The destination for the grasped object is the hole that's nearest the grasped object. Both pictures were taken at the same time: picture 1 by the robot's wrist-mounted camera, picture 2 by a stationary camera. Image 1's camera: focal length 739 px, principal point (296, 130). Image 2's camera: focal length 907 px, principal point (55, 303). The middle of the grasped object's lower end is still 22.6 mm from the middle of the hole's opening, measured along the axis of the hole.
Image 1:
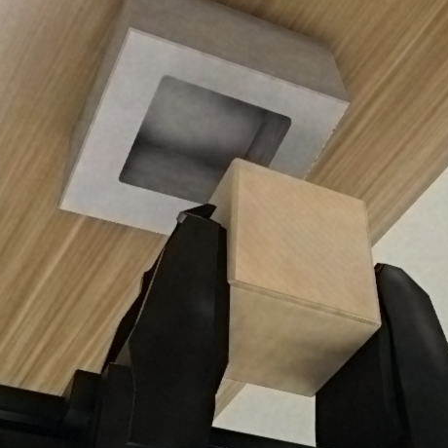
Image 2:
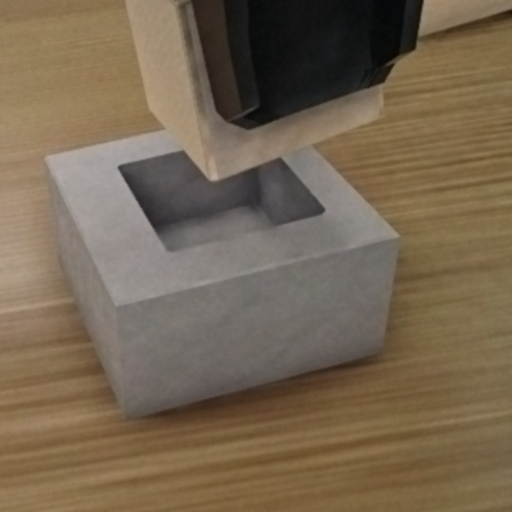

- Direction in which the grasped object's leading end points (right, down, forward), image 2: [0.26, 0.75, 0.60]
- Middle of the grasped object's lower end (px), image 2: (260, 112)
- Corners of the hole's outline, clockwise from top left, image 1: (163, 73), (296, 117), (241, 214), (115, 181)
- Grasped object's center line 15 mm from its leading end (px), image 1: (274, 280)
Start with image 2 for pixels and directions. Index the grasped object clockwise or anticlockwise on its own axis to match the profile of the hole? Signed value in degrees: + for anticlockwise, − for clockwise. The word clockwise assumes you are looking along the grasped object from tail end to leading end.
-1
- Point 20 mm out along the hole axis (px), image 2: (217, 94)
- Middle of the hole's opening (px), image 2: (217, 187)
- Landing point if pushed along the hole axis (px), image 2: (256, 223)
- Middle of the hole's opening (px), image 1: (205, 149)
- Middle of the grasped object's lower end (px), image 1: (273, 223)
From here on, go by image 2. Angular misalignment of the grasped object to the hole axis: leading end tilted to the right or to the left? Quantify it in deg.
9 degrees right
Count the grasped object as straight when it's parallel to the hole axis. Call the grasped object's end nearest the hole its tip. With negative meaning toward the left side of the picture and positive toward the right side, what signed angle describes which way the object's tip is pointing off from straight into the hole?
+9°
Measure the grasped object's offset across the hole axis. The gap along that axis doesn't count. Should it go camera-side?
No.
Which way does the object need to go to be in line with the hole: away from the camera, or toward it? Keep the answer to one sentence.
It needs to go away from the camera.
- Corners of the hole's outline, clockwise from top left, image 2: (115, 165), (259, 132), (332, 213), (167, 253)
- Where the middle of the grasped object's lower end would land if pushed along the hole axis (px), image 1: (262, 159)
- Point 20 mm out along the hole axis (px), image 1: (209, 206)
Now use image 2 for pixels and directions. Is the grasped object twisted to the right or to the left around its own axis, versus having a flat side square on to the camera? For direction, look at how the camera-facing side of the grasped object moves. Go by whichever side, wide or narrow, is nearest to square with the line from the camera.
Right
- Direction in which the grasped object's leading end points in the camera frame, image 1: [-0.03, -0.67, 0.75]
